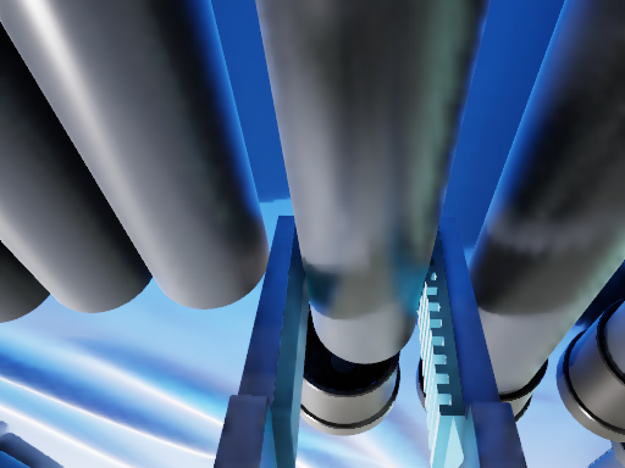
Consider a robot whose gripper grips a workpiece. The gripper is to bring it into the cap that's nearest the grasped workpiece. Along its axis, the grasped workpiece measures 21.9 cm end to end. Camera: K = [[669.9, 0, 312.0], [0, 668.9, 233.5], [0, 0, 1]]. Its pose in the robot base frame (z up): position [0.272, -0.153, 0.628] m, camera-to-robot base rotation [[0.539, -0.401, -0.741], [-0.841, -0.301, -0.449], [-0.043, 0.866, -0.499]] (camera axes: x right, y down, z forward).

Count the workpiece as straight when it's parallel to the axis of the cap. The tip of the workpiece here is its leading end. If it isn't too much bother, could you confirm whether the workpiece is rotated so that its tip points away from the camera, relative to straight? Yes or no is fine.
Yes
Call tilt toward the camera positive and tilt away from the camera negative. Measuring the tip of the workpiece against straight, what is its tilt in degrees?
-4°
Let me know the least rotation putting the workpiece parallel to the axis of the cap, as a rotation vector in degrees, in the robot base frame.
[-2, 3, -2]
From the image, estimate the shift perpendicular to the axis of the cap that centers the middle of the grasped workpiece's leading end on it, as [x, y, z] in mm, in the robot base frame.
[-2.5, 3.8, 1.7]
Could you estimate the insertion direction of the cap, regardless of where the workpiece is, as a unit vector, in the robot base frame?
[-0.83, -0.56, 0.02]
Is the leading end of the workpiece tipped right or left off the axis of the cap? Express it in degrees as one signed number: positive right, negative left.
1
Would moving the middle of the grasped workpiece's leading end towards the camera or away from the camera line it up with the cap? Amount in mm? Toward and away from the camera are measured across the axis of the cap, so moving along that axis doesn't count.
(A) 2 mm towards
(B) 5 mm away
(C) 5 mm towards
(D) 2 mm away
A
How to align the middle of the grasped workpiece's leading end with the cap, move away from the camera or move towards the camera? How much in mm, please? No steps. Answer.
2 mm towards
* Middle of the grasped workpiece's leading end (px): (364, 313)
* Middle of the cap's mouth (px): (344, 342)
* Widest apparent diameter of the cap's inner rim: 99 px
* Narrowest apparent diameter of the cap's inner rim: 91 px
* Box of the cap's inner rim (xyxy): [295, 298, 393, 389]
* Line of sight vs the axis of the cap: 22°
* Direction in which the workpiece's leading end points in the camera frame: [0.06, 0.45, 0.89]
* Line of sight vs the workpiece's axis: 20°
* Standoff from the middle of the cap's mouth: 14 mm
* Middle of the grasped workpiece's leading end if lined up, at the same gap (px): (345, 319)
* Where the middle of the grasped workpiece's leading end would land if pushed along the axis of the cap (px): (362, 336)
